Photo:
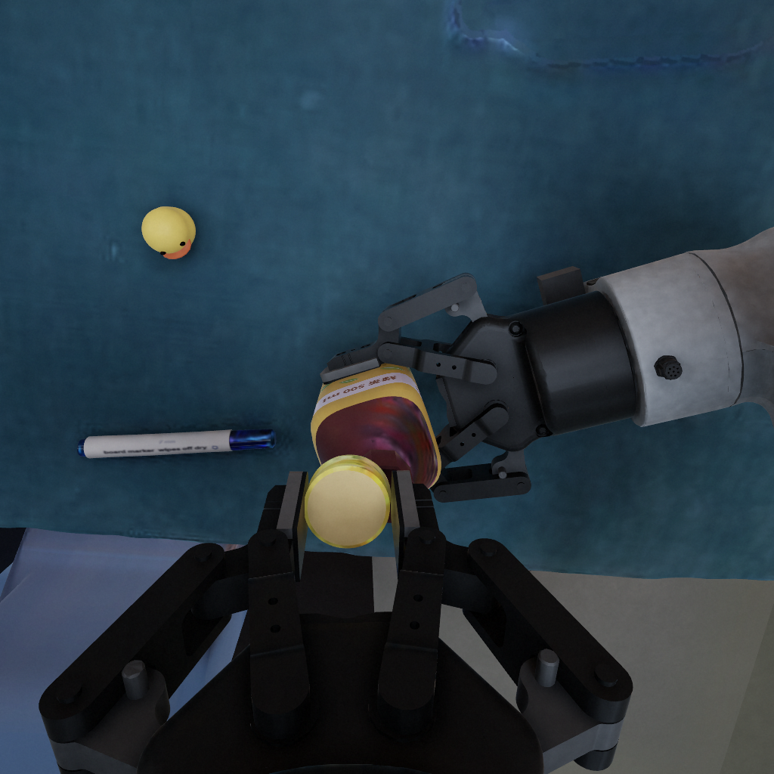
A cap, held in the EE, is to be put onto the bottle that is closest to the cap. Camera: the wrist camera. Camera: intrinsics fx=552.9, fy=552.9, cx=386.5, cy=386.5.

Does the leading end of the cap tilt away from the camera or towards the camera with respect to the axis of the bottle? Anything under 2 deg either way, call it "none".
Away
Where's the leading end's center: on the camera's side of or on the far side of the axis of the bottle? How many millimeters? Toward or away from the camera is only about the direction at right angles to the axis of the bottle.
Camera's side, 4.7 mm
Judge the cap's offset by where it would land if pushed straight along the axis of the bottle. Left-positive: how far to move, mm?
-13.7 mm
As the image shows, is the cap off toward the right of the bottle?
No
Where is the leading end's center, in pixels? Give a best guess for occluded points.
x=349, y=494
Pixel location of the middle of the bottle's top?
x=382, y=494
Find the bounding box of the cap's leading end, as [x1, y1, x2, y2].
[307, 454, 390, 535]
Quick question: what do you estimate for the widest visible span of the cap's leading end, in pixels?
83 px
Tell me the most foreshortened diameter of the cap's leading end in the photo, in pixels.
80 px
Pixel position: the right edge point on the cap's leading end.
x=390, y=493
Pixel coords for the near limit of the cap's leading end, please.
x=348, y=453
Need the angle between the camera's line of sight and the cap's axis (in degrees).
12 deg
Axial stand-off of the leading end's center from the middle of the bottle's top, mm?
9.2 mm
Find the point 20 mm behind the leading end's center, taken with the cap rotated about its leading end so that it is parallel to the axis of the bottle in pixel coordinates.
x=348, y=517
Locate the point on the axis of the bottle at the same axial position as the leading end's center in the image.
x=383, y=504
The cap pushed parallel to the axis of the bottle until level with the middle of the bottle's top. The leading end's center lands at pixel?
x=349, y=485
